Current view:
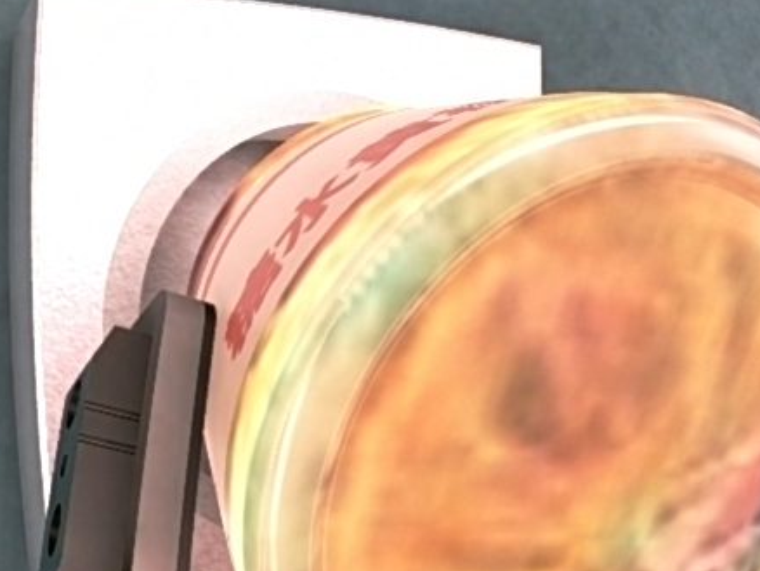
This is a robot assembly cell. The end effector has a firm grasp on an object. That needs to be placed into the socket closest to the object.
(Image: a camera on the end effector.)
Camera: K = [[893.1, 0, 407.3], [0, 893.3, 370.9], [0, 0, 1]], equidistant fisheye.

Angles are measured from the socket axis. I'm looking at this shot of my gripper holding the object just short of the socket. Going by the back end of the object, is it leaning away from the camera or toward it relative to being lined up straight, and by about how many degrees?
Toward the camera, 5°

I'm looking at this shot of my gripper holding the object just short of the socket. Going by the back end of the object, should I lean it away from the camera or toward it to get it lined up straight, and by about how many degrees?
Away from the camera, 5°

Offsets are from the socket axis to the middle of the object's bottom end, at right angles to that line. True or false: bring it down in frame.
True

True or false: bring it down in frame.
True

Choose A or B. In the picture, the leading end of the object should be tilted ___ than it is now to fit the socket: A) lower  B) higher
A

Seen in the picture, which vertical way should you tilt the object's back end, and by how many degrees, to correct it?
Up, 14°

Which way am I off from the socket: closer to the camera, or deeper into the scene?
Closer to the camera.

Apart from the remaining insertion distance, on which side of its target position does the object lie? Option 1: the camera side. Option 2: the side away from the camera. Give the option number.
1

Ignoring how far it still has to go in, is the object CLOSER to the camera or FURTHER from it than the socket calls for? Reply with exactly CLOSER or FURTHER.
CLOSER
